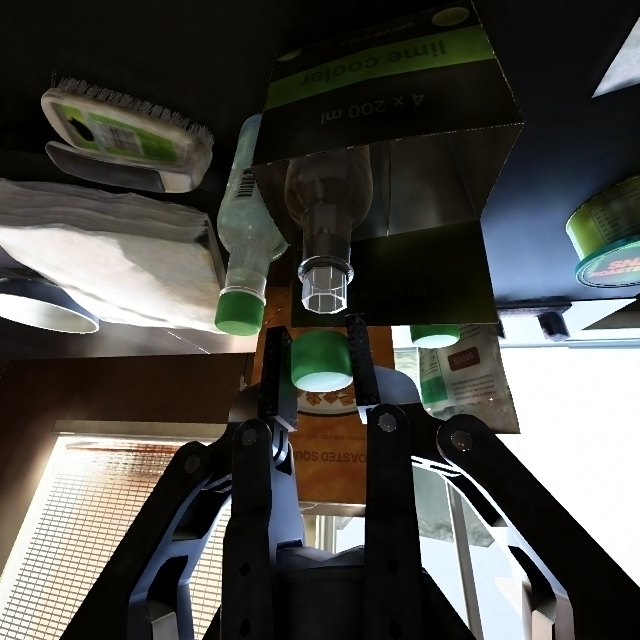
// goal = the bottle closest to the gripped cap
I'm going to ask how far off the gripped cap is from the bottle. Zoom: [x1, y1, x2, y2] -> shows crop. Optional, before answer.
[240, 280, 410, 450]
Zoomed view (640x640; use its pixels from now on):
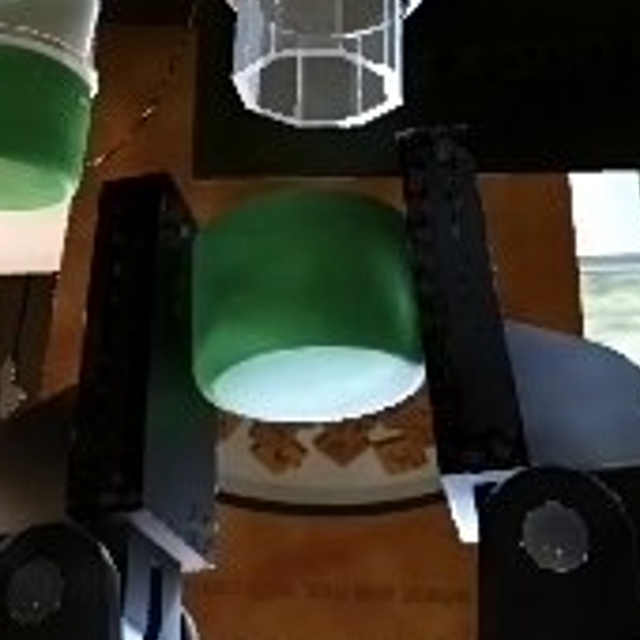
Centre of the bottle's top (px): (317, 91)
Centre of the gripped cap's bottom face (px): (304, 246)
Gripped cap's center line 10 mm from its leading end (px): (309, 325)
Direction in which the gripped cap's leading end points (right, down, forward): [-0.05, -0.83, 0.56]
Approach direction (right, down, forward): [0.04, -0.91, 0.42]
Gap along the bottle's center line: 18.1 mm
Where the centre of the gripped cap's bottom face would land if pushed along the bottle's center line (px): (309, 107)
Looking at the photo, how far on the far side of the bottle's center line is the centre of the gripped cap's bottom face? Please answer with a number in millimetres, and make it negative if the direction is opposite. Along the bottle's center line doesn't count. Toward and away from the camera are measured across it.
+4.3
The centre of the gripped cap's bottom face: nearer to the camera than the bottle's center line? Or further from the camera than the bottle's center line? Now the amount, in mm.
4.3 mm further
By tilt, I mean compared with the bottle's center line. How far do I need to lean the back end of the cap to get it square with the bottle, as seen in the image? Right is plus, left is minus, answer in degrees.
-5.1°
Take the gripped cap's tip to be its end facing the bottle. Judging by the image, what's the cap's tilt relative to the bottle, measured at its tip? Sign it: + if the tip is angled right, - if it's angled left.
-5.1°
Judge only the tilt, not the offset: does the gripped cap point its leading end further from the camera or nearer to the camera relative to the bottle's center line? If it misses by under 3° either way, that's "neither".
Further
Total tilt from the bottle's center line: 11.0°
